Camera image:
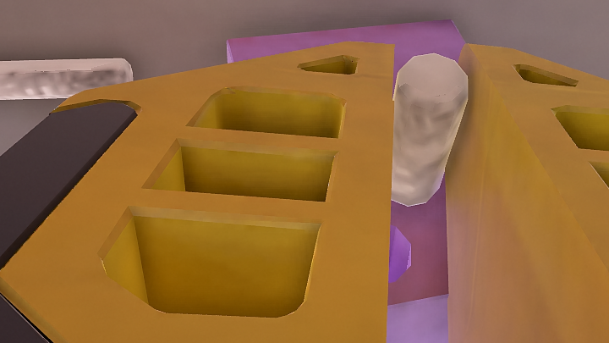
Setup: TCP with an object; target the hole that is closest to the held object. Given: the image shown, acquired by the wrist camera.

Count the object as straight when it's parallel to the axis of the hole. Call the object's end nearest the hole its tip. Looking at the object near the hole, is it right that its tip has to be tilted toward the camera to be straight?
Yes
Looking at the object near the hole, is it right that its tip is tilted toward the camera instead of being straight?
No
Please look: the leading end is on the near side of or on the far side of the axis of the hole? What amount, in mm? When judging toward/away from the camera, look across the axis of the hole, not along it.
2.6 mm to the near side
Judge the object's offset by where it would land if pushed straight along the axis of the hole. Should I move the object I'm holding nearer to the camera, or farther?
I should move it farther.
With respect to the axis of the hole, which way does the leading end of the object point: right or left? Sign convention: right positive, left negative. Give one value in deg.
-1.9
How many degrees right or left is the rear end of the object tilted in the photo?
1.9° right.
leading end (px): (408, 183)
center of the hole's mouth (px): (370, 251)
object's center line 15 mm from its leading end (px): (424, 119)
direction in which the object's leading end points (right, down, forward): [-0.11, 0.51, 0.85]
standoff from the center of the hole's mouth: 17.7 mm
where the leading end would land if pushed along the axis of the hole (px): (394, 268)
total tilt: 15.3°
